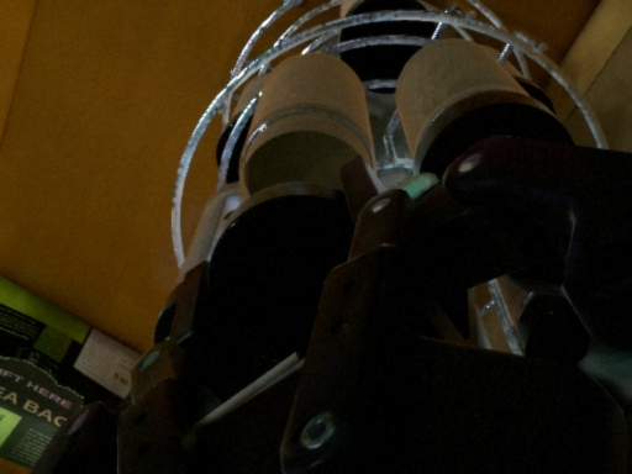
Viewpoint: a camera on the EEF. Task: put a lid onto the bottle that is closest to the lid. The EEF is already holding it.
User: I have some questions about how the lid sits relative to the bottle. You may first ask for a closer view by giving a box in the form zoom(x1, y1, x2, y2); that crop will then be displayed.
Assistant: zoom(140, 40, 460, 360)
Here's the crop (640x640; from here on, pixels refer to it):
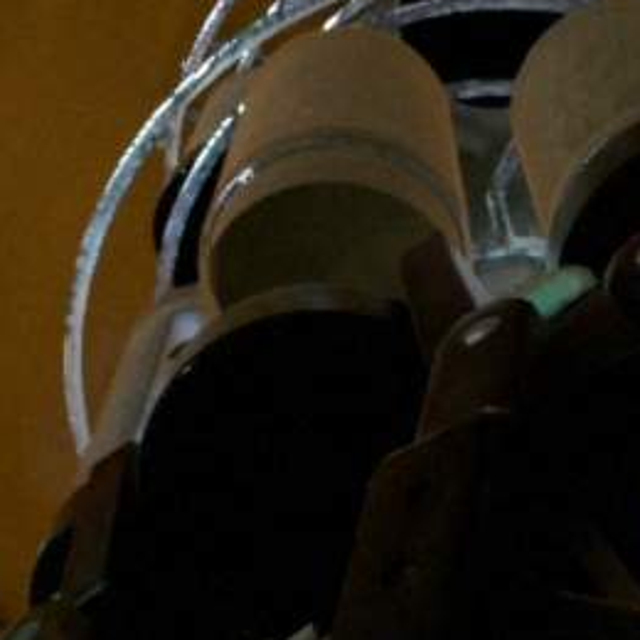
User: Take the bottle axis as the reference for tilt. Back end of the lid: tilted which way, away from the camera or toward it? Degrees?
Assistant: Toward the camera, 8°
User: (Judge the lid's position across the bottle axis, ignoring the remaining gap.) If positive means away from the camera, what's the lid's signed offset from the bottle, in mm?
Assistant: +7.8 mm
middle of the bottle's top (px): (335, 278)
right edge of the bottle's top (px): (456, 288)
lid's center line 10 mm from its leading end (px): (321, 482)
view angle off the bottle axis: 23°
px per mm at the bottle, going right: 6.5
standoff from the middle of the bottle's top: 38.5 mm
